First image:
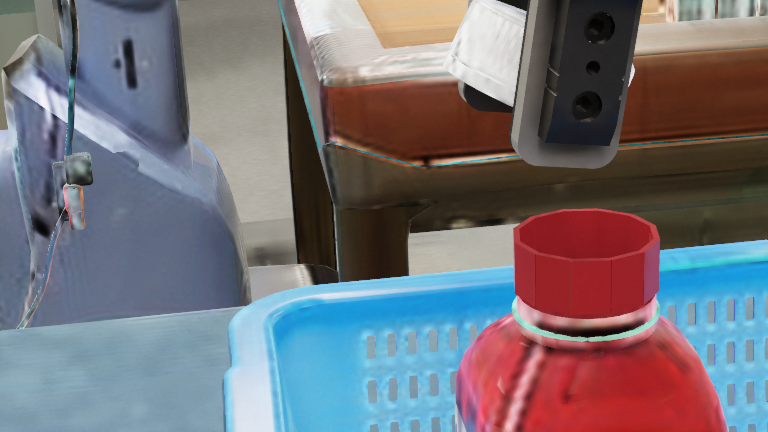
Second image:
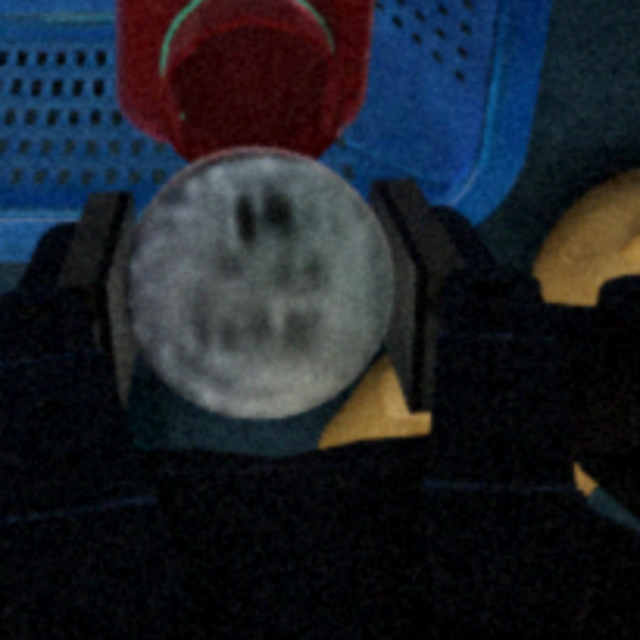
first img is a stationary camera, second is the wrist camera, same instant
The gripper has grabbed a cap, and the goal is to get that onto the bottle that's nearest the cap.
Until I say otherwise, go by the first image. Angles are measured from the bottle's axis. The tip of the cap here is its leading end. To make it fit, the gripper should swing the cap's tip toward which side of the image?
Right

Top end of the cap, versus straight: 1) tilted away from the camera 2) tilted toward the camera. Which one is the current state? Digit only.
1

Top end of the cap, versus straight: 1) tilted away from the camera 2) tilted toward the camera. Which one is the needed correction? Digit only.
2

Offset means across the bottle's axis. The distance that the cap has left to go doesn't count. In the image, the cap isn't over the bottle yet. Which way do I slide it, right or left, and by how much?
Right, 14 mm

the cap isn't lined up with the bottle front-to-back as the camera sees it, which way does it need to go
back, away from the camera

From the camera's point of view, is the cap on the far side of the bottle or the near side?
The near side
